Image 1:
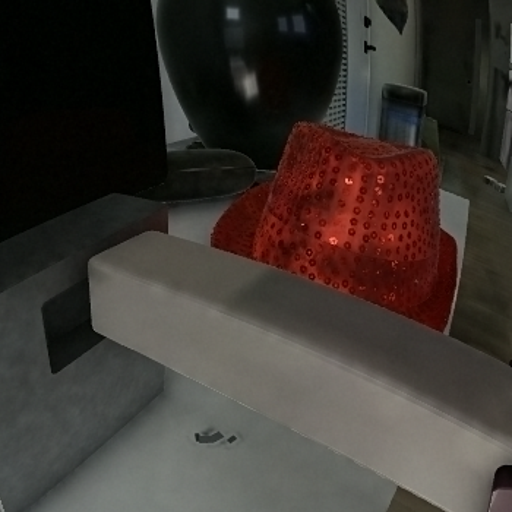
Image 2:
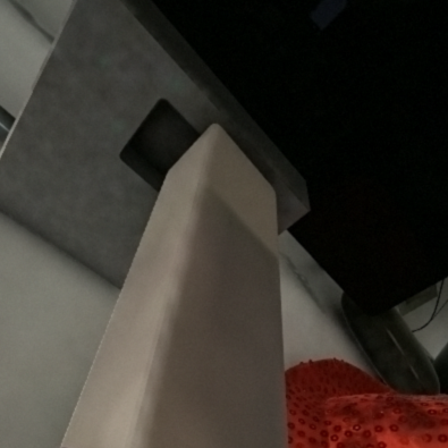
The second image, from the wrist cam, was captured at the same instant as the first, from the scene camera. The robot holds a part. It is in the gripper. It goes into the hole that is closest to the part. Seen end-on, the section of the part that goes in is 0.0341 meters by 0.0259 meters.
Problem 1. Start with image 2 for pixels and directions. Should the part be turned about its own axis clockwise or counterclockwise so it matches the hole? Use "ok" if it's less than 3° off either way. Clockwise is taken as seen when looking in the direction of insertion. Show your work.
Across its leading end, its midline runs from (191, 147) to (250, 210)
Matched to the hole, that would run from (190, 148) to (251, 210)
So it's rolled about 2° clockwise
=> ok
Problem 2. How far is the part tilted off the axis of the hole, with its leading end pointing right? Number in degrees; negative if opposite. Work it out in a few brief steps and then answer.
Leading end at (222, 180)
50 mm back along its center line: (209, 255)
If it were straight, that would be at (211, 258)
The difference has a component of 2.8 px left
At about 3.43 px/mm, that's 2.8 / 3.43 = 0.8 mm
Its back end leans asin(0.8 / 50) = 1° that way, so its leading end points right
=> +1
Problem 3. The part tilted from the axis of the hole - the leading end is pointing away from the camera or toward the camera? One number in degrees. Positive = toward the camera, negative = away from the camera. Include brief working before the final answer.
If it were straight, the part would be seen about 25° from end-on
It's seen about 24° from end-on
Its back end leans 25 - 24 = 1° toward the camera, so its leading end points away from the camera
=> -1
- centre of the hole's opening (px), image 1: (86, 316)
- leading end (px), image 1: (120, 277)
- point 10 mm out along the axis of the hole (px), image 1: (109, 327)
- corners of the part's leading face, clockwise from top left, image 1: (84, 258), (148, 228), (148, 292), (89, 329)
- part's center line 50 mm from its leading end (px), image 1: (253, 330)
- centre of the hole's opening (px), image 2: (177, 165)
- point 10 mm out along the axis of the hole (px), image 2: (173, 177)
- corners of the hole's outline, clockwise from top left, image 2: (162, 94), (237, 173), (190, 220), (117, 156)
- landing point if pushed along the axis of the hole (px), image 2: (223, 178)
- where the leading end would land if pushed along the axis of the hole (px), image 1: (114, 275)
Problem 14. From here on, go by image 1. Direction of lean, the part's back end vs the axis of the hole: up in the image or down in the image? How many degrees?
0°
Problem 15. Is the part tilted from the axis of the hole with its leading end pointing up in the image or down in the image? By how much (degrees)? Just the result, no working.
0°
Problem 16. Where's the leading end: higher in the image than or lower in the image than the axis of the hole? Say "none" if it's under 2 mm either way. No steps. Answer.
higher
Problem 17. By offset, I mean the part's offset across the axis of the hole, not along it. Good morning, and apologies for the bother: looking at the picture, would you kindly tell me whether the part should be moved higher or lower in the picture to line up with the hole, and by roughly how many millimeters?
Lower, by 16.5 mm
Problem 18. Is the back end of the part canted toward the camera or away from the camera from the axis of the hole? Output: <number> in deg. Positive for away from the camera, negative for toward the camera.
-1
